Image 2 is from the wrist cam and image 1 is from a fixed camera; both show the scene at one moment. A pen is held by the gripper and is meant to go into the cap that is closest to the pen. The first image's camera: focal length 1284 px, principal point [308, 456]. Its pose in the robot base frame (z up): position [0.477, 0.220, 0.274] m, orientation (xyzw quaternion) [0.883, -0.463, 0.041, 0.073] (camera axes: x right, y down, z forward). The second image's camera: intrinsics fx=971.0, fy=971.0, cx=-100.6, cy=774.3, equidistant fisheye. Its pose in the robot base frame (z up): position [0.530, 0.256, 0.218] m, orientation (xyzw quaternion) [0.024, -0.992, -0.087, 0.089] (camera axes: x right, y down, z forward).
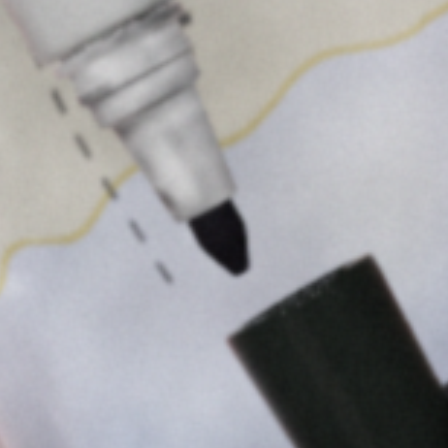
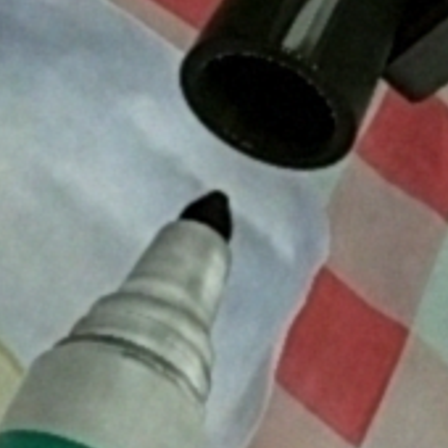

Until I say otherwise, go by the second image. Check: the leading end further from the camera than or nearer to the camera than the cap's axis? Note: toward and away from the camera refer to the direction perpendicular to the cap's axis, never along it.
Further

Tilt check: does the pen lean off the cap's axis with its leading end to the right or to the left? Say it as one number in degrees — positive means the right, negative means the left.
-1

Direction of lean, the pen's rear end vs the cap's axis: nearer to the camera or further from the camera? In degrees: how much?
10 deg nearer

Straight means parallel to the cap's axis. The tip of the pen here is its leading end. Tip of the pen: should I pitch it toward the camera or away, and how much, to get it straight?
Toward, 10°
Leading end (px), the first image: [242, 272]
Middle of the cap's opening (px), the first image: [296, 294]
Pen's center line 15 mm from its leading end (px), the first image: [171, 139]
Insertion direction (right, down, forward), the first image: [0.51, 0.85, 0.15]
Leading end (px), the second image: [219, 195]
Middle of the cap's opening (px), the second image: [265, 108]
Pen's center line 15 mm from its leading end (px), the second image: [168, 304]
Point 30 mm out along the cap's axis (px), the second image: [128, 374]
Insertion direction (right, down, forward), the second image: [0.46, -0.88, -0.08]
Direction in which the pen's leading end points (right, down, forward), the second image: [0.45, -0.89, 0.09]
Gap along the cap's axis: 4.4 mm
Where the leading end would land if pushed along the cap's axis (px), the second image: [236, 164]
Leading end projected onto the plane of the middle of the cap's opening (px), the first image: [264, 310]

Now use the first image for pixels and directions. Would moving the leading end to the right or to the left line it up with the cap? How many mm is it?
3.5 mm right

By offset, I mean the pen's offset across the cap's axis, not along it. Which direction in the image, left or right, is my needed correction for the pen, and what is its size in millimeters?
Right, 3.5 mm
